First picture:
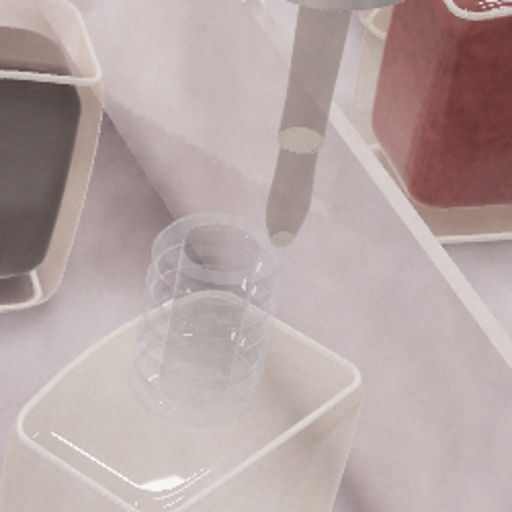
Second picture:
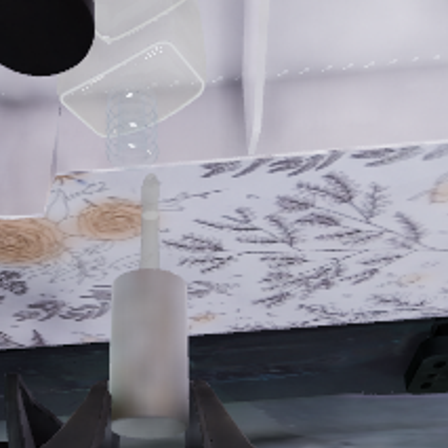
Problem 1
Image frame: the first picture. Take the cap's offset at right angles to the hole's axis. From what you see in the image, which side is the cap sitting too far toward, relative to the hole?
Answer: The right

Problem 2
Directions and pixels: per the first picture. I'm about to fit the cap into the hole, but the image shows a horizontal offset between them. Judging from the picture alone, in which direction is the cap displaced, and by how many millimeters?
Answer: Right, 4.8 mm.

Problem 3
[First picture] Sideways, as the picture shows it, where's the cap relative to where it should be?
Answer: Too far right

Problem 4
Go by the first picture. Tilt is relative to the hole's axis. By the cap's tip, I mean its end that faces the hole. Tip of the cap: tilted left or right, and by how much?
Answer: Right by 1.7°

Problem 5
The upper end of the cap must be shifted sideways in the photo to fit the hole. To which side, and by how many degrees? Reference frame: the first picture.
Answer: Right, 1.7°

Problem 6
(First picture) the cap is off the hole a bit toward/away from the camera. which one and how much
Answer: toward, 1.2 mm
